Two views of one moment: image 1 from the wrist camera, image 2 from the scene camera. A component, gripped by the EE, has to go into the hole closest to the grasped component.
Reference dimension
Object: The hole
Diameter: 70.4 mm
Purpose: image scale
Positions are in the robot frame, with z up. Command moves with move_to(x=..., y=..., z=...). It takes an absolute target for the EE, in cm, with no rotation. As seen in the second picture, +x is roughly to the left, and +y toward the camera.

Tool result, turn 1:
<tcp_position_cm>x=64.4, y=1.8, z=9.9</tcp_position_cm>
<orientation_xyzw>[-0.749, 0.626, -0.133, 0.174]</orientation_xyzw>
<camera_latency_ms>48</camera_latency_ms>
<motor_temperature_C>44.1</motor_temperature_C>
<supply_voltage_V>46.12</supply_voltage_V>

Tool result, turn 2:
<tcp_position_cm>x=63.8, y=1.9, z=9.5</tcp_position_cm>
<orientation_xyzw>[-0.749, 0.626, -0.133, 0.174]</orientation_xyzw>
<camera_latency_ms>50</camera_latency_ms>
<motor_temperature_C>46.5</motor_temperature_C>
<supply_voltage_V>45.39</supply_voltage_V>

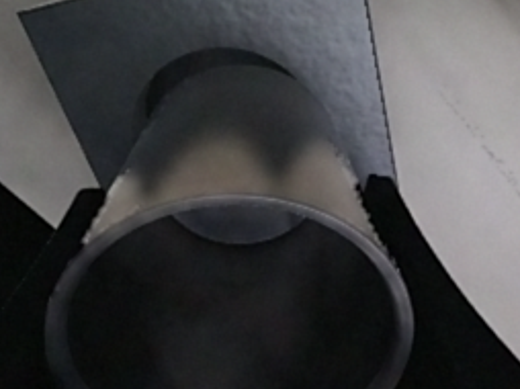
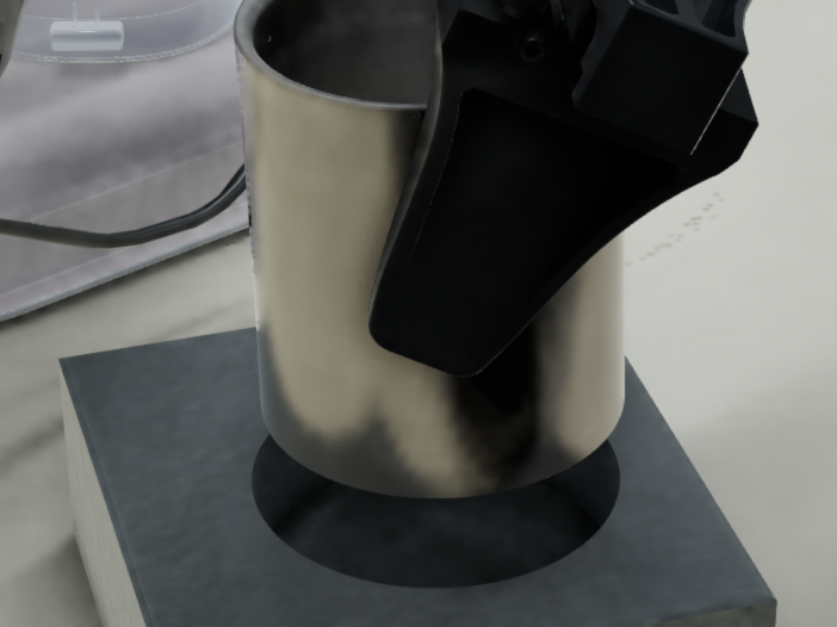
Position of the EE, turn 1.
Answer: x=64.4, y=1.8, z=9.9

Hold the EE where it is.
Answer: move_to(x=63.8, y=1.9, z=9.5)

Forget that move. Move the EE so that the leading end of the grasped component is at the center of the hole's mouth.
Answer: move_to(x=63.9, y=2.6, z=8.1)
